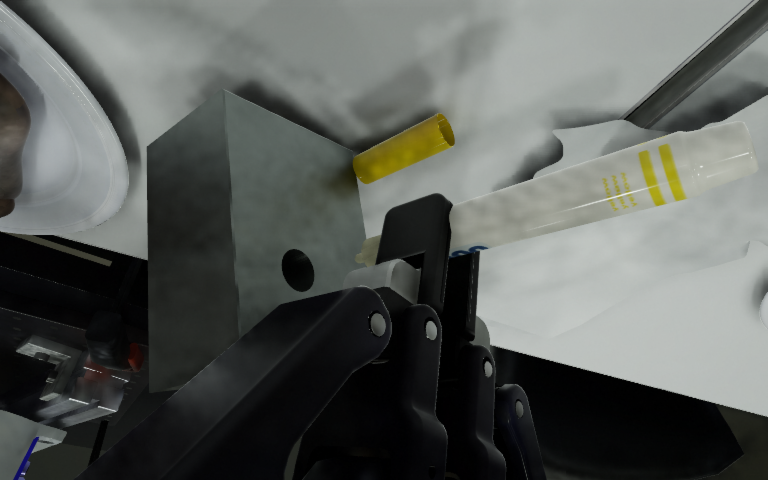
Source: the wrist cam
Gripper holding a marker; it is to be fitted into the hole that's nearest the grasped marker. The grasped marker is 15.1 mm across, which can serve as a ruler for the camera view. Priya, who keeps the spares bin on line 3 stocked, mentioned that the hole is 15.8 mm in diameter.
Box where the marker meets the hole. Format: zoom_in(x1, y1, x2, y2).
zoom_in(260, 150, 520, 410)
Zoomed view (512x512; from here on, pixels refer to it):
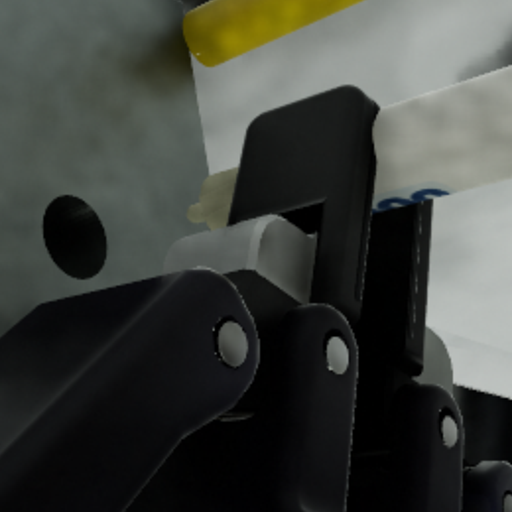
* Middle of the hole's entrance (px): [75, 236]
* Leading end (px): [188, 215]
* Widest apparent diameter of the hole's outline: 87 px
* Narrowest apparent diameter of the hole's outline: 60 px
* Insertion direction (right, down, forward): [-0.80, 0.30, 0.52]
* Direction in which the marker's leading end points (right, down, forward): [-0.77, 0.24, 0.59]
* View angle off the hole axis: 47 degrees
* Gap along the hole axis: 18.7 mm
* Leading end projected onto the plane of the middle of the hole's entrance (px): [113, 243]
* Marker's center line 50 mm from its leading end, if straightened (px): [444, 121]
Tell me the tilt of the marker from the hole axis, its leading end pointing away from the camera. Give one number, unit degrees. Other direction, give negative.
+5
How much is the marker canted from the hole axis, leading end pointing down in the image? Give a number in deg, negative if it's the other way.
-3
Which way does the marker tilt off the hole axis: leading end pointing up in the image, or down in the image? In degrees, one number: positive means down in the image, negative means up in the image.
-3
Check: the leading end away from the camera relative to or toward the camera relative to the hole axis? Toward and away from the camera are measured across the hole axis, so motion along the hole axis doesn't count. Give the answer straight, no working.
Away
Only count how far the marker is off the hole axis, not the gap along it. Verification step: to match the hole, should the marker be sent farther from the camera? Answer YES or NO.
NO
